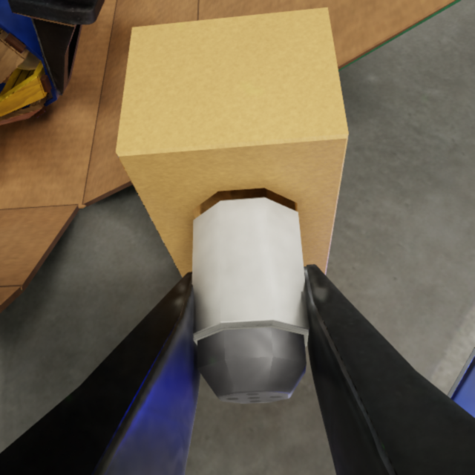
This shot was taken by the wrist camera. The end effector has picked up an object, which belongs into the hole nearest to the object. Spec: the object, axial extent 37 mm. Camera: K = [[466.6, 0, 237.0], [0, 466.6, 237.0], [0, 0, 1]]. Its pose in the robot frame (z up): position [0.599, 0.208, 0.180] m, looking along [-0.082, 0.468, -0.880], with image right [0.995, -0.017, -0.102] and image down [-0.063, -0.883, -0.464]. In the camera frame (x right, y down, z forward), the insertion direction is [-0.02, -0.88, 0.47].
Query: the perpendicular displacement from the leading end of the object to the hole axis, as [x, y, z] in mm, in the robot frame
[-0.3, 0.0, -1.5]
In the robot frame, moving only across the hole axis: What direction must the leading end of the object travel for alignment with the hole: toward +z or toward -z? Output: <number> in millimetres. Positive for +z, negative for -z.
-1.5
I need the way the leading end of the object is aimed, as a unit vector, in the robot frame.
[-0.01, 1.00, 0.00]
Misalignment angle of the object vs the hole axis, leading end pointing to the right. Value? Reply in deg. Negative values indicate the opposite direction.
-0.5
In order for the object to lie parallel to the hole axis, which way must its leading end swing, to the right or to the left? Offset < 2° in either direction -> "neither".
neither
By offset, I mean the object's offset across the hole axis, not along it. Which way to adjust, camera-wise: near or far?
Far.
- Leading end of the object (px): (247, 224)
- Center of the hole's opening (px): (246, 217)
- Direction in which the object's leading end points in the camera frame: [-0.03, -0.88, 0.47]
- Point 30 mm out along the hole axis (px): (249, 348)
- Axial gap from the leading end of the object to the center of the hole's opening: 2.6 mm
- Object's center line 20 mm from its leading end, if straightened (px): (249, 310)
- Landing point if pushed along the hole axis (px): (246, 214)
